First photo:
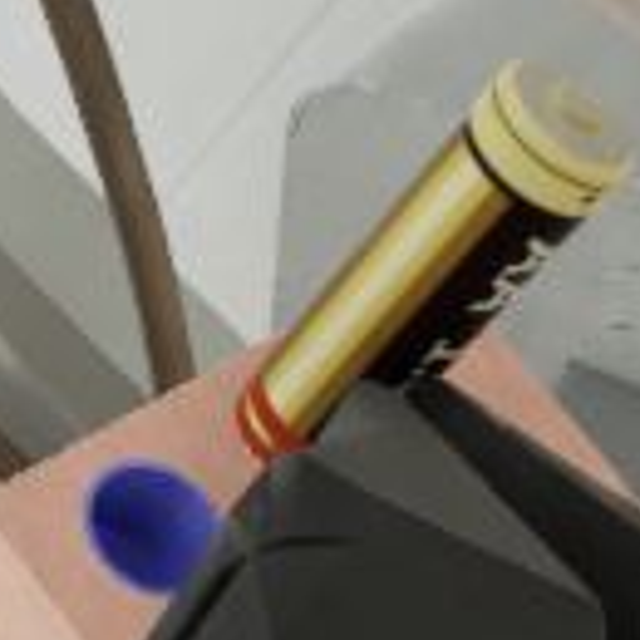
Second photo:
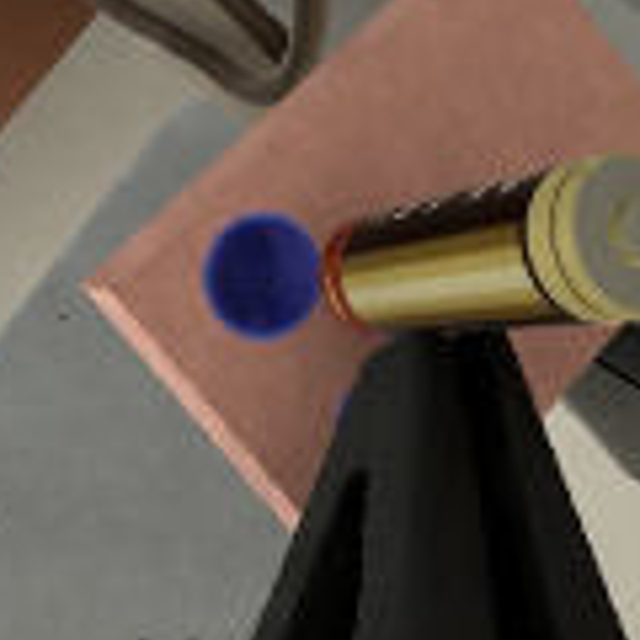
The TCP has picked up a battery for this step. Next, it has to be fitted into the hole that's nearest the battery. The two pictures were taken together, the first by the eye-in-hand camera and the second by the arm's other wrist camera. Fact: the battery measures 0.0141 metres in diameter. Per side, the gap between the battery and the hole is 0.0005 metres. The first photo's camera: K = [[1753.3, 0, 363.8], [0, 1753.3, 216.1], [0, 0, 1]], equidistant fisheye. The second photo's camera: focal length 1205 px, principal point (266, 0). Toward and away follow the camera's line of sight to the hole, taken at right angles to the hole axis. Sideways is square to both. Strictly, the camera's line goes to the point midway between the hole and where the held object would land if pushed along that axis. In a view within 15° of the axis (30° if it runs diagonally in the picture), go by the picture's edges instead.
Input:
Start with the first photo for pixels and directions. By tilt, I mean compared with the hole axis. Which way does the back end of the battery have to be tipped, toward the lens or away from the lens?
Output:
Toward the lens
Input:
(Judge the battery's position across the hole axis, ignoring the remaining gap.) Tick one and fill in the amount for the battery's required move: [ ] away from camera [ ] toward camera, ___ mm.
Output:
Toward camera, 3.9 mm
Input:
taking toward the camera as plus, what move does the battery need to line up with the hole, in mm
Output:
+3.9 mm
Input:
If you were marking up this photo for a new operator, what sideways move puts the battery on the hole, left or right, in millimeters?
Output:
Left, 4.1 mm
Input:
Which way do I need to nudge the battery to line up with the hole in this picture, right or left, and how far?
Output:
Left, 4.1 mm
